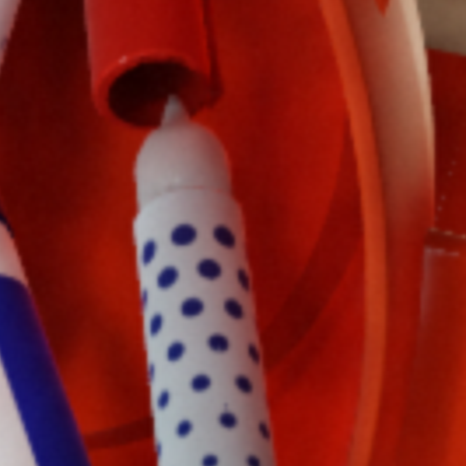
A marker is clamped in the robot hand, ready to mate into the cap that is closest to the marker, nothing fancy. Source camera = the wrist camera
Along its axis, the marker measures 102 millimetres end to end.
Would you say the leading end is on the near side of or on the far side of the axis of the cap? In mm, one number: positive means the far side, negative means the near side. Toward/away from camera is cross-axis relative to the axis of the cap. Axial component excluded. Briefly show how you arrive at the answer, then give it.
Leading end at x=173, y=97, cap at x=155, y=94
Gap along the axis ≈ 0.9 mm
Pushed straight in, it lands at x=172, y=90
Its miss has a component of 1.6 px to the near side
Scale that way ≈ 7.01 px/mm
Offset = 1.6 / 7.01 = 0.2 mm
Answer: -0.2
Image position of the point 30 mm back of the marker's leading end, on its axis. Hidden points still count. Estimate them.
x=203, y=355
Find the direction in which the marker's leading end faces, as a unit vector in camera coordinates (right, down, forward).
[-0.05, -0.88, 0.48]
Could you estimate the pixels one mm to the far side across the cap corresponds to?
7.0
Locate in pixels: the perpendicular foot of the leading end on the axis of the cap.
x=156, y=101
